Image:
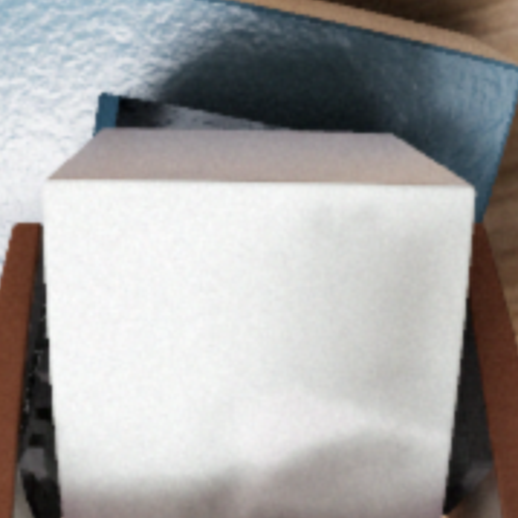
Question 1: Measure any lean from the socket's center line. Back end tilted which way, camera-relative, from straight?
Toward the camera.
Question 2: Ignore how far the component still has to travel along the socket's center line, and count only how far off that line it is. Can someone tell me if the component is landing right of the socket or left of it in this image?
It's landing right of it.
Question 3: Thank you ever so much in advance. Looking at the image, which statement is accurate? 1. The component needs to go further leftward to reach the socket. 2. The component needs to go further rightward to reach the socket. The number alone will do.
1
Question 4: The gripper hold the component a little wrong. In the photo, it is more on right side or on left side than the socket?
Right side
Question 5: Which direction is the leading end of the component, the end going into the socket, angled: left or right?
left
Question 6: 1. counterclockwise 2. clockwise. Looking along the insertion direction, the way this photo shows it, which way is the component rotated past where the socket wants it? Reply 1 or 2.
1
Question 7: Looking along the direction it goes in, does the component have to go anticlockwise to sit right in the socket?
No
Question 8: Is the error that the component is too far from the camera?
No
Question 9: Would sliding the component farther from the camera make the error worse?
No
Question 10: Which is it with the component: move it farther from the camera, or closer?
Move it farther from the camera, 1.4 mm.
